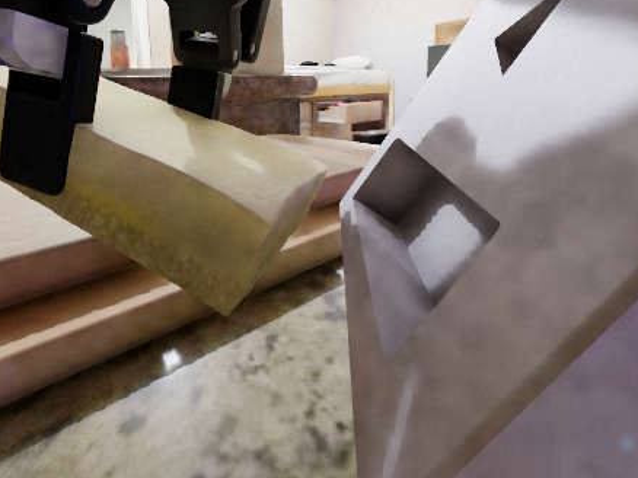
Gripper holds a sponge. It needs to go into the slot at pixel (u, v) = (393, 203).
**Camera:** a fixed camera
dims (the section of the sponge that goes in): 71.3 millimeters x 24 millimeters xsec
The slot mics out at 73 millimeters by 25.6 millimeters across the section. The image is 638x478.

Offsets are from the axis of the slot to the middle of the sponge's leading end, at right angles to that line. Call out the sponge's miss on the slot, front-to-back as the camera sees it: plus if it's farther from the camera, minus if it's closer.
+14 mm
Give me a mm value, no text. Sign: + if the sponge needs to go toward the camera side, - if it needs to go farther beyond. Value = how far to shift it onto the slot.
14
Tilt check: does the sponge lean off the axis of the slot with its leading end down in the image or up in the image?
up
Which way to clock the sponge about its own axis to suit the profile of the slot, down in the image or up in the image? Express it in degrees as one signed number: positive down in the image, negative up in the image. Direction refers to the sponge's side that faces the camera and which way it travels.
2
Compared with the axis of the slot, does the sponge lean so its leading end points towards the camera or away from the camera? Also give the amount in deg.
13° towards
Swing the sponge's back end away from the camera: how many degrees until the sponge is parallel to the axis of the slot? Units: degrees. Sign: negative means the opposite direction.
-13
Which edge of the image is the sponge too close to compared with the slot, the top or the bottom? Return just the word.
bottom
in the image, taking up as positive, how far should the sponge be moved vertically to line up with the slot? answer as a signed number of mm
+16 mm
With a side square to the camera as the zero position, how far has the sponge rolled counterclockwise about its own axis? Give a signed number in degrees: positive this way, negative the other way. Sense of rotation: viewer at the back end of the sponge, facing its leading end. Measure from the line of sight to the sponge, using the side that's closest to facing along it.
-20
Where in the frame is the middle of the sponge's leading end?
(298, 219)
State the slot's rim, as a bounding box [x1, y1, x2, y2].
[352, 136, 509, 366]
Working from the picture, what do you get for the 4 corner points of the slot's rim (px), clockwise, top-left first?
(396, 136), (509, 220), (384, 366), (352, 197)
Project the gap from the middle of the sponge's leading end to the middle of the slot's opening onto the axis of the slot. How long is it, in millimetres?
15 mm
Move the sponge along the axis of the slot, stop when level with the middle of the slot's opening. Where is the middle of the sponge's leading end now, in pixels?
(344, 249)
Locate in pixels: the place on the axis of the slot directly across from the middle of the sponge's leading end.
(339, 168)
